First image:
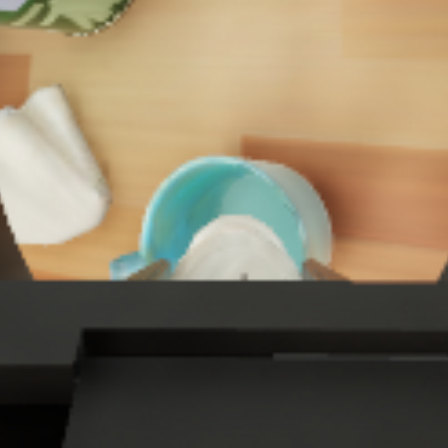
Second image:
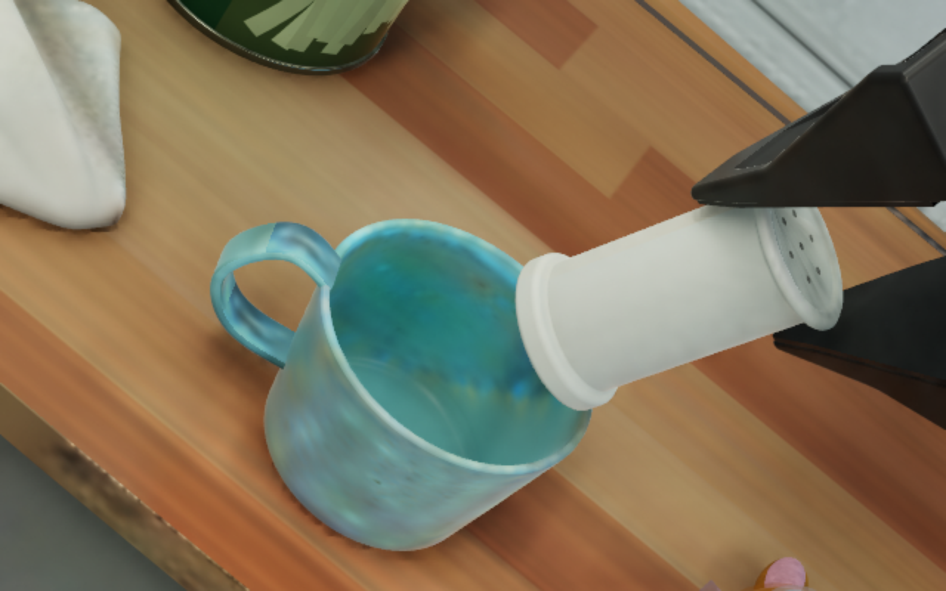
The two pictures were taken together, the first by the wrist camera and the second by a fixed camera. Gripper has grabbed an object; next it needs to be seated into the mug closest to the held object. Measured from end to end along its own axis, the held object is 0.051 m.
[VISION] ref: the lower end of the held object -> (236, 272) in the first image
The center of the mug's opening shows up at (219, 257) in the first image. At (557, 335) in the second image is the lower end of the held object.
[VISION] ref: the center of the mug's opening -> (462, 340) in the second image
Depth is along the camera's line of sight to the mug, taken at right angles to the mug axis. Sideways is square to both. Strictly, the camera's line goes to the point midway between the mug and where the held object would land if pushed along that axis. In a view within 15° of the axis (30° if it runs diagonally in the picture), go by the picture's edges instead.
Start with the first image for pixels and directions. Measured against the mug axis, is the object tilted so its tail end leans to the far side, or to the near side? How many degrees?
26 deg to the near side

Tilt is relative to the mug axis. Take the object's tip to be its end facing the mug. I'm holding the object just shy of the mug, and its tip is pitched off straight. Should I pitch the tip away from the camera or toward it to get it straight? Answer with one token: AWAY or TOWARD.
TOWARD

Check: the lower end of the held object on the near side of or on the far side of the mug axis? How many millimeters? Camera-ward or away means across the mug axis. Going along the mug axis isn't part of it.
12 mm to the near side
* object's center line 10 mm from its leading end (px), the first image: (236, 278)
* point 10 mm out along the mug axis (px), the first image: (203, 265)
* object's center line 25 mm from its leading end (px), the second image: (674, 292)
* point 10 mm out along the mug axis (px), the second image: (488, 309)
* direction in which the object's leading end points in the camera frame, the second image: [-0.82, 0.32, 0.48]
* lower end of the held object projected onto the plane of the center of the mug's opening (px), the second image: (517, 380)
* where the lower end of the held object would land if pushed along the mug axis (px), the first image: (258, 259)
